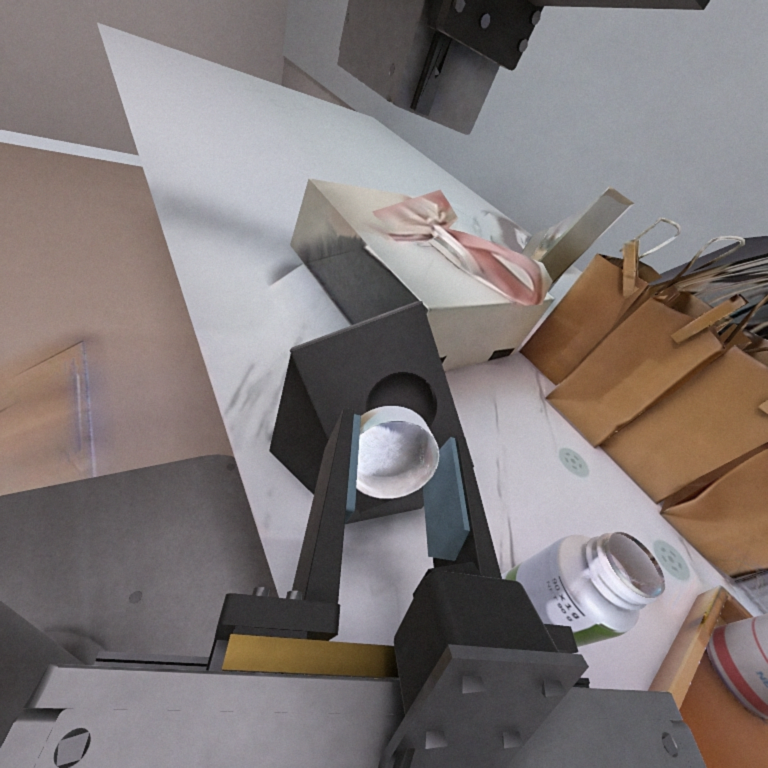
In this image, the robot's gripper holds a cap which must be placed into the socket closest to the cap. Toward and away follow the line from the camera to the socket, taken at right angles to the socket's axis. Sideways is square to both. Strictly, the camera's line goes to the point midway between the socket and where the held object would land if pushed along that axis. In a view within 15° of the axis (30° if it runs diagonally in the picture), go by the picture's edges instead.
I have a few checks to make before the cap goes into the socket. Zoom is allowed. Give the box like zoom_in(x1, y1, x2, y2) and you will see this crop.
zoom_in(250, 330, 470, 550)
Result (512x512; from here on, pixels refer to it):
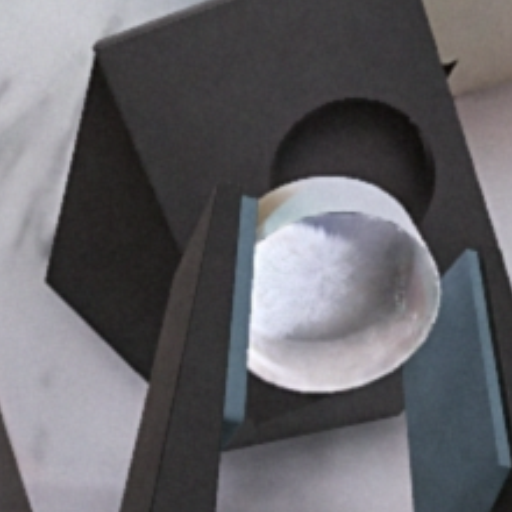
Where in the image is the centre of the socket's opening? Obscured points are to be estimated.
(353, 181)
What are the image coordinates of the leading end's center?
(321, 262)
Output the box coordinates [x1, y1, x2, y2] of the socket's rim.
[269, 98, 435, 261]
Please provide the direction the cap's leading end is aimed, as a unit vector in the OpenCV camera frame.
[-0.13, -0.43, 0.90]
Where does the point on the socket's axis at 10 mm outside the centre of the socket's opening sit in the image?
(362, 194)
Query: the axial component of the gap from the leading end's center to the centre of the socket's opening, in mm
38.1
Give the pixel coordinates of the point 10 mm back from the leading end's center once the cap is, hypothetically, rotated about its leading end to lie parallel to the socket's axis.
(330, 283)
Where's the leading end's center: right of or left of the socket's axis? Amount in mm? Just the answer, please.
14.4 mm left
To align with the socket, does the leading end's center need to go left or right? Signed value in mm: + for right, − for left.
+14.4
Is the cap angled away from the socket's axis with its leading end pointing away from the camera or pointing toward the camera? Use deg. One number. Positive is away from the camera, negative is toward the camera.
-11
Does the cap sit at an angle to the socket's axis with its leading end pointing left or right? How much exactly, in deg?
7° right
